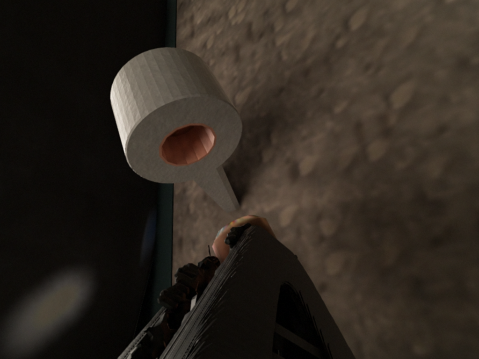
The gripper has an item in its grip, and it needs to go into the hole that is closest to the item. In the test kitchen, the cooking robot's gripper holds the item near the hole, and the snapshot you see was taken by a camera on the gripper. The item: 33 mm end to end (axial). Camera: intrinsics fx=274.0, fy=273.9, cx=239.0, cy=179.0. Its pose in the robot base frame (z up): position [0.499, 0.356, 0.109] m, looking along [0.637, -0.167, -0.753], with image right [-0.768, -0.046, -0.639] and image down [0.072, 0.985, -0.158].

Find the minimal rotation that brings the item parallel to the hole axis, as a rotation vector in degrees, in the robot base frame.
[4, 3, 3]

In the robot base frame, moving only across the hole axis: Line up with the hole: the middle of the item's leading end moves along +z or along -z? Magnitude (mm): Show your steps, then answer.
Move right ≈ -2.9 mm, along [-0.66, -0.47, -0.59]
Move farther from the camera ≈ -0.1 mm, along [0.48, 0.34, -0.81]
z: -2.9 × -0.59 + -0.1 × -0.81 = 1.8 mm
Answer: 1.8 mm +z

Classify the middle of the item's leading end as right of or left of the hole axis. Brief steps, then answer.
Leading end at (236, 225), hole at (188, 146)
Gap along the axis ≈ 32.7 mm
Pushed straight in, it lands at (196, 142)
Its miss has a component of 8.9 px right
Scale that way ≈ 3.03 px/mm
Offset = 8.9 / 3.03 = 2.9 mm
Answer: Right

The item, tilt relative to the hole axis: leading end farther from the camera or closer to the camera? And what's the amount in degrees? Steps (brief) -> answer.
Leading end at (236, 225)
10 mm back along its center line: (252, 259)
If it were straight, that would be at (252, 259)
The difference has a component of 1.0 px farther from the camera
At about 1.03 px/mm, that's 1.0 / 1.03 = 1.0 mm
Its back end leans asin(1.0 / 10) = 6° that way, so its leading end points closer to the camera
Answer: 6 deg closer
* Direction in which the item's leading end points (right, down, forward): [-0.43, -0.80, 0.42]
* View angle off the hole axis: 49 deg
